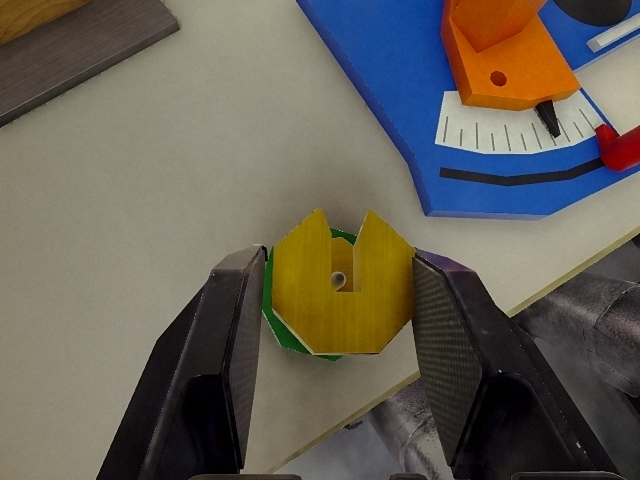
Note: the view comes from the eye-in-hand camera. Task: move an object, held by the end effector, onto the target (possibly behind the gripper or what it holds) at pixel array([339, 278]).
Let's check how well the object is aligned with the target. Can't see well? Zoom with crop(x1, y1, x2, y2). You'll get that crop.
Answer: crop(220, 180, 410, 370)
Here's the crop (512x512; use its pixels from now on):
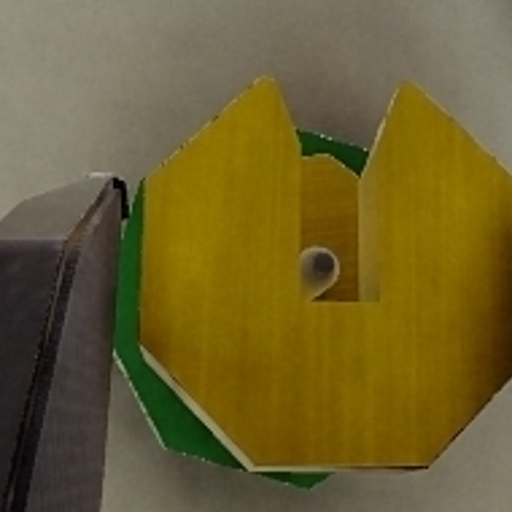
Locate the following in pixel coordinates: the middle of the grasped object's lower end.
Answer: x=324, y=289
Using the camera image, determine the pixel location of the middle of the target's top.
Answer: x=321, y=264
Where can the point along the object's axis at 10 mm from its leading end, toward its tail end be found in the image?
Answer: x=335, y=269
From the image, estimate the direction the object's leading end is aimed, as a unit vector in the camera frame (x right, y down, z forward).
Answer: [-0.06, 0.31, 0.95]
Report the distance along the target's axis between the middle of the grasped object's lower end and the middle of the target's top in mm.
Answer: Unclear when looking along the axis: probably 13 to 27 mm. A look from the side would help.
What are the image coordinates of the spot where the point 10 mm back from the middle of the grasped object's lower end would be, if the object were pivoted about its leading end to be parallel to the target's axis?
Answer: x=344, y=275
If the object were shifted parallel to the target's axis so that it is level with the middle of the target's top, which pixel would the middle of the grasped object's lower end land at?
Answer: x=293, y=311
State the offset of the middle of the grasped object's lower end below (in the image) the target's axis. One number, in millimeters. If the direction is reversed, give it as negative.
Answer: +6
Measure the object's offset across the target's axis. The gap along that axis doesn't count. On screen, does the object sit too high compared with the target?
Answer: No
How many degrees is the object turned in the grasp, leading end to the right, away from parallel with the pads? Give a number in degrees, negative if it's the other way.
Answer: -1.0
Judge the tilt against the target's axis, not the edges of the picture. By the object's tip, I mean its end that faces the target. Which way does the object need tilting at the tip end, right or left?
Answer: Left
